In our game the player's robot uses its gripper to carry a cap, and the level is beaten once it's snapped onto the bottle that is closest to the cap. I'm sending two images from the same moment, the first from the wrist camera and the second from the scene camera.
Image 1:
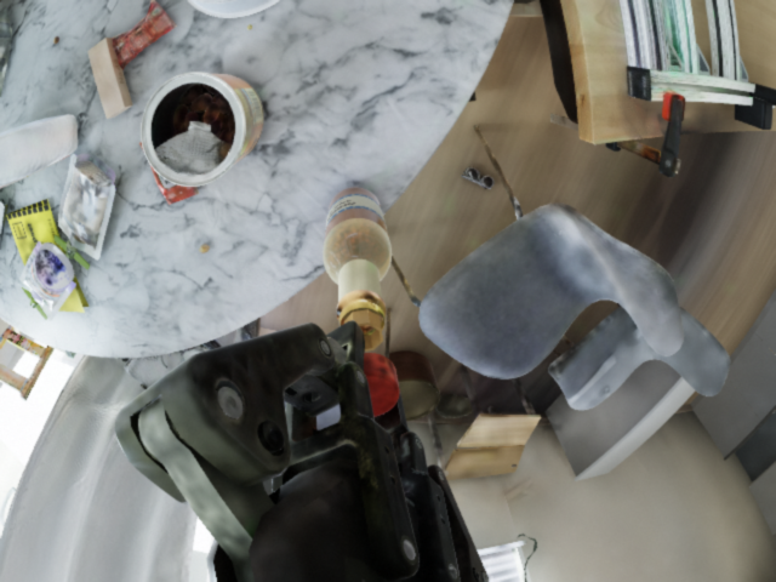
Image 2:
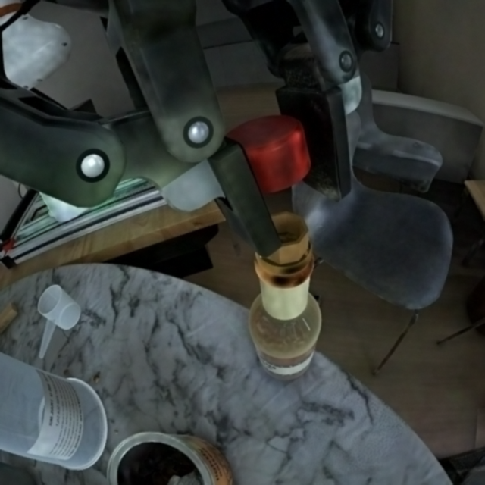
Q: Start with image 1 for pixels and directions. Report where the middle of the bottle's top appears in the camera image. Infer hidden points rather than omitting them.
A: [364, 337]
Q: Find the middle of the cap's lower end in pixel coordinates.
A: [367, 375]
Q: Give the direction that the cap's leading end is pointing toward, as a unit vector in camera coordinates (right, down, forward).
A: [-0.11, -0.42, 0.90]
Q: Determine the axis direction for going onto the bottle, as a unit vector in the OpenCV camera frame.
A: [-0.12, -0.56, 0.82]
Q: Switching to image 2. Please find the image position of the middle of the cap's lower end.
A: [271, 169]
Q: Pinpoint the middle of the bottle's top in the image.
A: [283, 228]
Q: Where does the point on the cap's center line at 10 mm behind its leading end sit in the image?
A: [263, 141]
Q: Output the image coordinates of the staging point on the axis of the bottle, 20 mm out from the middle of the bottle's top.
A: [280, 184]
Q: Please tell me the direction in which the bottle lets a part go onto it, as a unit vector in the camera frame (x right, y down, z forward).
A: [0.16, 0.67, 0.72]
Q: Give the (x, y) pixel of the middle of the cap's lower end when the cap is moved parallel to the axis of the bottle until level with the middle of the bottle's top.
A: [277, 229]
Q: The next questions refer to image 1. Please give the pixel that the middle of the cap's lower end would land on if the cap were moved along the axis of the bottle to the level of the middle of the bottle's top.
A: [363, 334]
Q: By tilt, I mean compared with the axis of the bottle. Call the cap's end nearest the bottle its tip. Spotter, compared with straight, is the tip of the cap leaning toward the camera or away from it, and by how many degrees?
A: Away from the camera, 9.3°
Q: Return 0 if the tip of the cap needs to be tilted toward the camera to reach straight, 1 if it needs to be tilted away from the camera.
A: 0
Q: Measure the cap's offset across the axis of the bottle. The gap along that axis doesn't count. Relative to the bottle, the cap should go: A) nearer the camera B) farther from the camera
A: B
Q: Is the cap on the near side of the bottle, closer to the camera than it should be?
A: Yes
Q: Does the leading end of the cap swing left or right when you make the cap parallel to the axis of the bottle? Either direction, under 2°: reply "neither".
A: neither
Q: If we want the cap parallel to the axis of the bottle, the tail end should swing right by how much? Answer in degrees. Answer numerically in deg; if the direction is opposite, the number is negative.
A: 0.4
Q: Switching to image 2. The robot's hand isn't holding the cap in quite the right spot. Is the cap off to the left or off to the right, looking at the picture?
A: It's off to the left.
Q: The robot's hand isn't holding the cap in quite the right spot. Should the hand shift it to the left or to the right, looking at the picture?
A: It should shift it to the right.
